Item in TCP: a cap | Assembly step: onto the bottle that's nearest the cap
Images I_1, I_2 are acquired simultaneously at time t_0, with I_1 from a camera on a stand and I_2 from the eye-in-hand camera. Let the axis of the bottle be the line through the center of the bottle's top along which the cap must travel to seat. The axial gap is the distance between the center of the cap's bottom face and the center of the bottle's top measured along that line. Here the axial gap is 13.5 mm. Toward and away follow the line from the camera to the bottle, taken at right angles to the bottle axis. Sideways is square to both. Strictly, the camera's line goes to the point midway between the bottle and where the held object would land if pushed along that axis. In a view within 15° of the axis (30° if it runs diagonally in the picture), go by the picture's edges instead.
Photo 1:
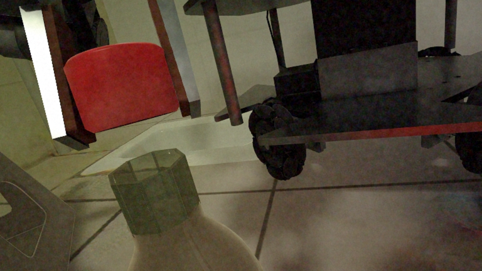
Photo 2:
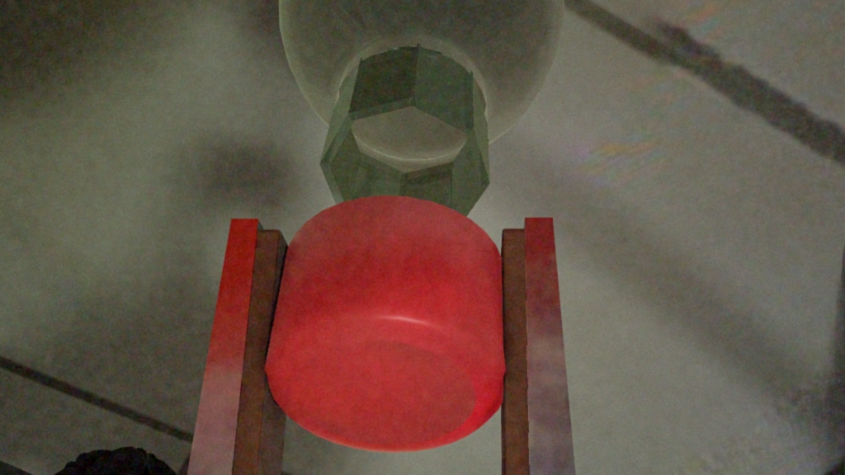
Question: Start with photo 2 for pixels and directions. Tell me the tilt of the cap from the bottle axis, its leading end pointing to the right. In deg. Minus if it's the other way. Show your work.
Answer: Leading end at (395, 264)
20 mm back along its center line: (386, 377)
If it were straight, that would be at (385, 356)
The difference has a component of 2.9 px to the right
At about 7.74 px/mm, that's 2.9 / 7.74 = 0.4 mm
Its rear end leans asin(0.4 / 20) = 1° that way, so its leading end points to the left
=> -1

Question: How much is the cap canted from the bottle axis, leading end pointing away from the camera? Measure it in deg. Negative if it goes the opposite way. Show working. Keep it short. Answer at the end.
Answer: If it were straight, the cap would be seen about 36° from end-on
It's seen about 48° from end-on
Its rear end leans 48 - 36 = 12° further from the camera, so its leading end points nearer to the camera
=> -12

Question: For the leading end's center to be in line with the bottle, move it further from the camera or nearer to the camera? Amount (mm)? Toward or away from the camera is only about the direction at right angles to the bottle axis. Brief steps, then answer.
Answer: Photo 2: leading end at (395, 264), bottle at (404, 173)
Photo 1: leading end at (137, 121), bottle at (146, 164)
Let g be the gap along the axis, d the offset away from photo 2's camera, and s the offset to the right in photo 2
s ≈ 0.0 mm
In photo 2 it looks 13.3 mm out along the axis: 0.51 g + 0.86 d = 13.3
In photo 1 it looks 15.1 mm out along the axis: 0.94 g + 0.32 d + 0.1 s = 15.1
Solving: g = 13.5 mm, d = 7.4 mm
=> nearer, 7.4 mm
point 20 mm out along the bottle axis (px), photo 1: (125, 107)
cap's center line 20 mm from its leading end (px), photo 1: (118, 64)
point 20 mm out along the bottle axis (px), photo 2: (396, 248)
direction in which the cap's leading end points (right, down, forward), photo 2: [0.04, -0.72, 0.69]
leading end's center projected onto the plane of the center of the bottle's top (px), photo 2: (400, 214)
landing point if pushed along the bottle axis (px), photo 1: (150, 156)

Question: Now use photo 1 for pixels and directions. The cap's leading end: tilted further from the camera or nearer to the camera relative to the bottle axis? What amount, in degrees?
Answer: nearer, 11°

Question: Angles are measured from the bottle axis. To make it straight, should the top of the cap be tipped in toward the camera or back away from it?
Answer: It should be tipped 11 degrees in toward the camera.
